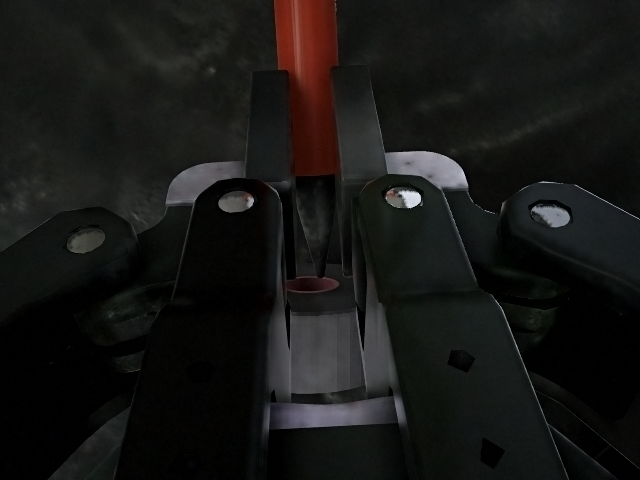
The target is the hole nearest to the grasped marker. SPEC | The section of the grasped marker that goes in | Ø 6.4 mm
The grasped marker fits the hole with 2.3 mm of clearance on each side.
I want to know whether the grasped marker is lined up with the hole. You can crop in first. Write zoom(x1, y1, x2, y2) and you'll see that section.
zoom(230, 120, 430, 320)
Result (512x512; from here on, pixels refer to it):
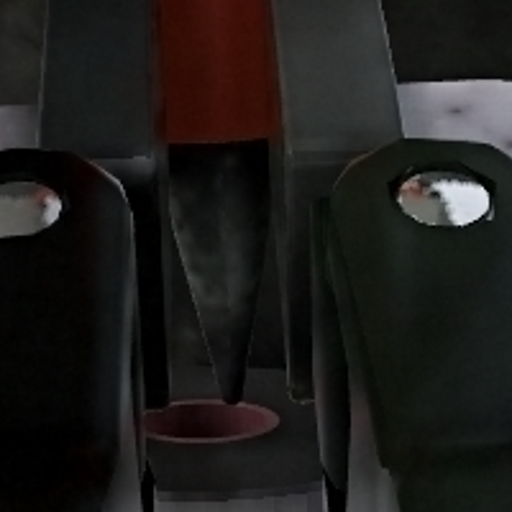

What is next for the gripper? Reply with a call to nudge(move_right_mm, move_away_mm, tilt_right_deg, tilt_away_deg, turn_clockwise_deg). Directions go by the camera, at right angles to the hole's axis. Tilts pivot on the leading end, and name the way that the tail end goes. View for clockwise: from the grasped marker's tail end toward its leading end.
nudge(-2.6, 2.3, 3, -1, 0)
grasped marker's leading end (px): (232, 404)
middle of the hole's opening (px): (201, 420)
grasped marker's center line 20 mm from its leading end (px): (218, 164)
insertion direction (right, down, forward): [0.01, 0.98, 0.20]
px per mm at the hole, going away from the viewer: 3.2
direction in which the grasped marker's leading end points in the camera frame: [0.06, 0.98, 0.19]
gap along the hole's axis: 2 mm
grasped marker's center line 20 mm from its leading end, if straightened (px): (230, 164)
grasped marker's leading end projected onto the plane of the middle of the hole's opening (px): (232, 427)
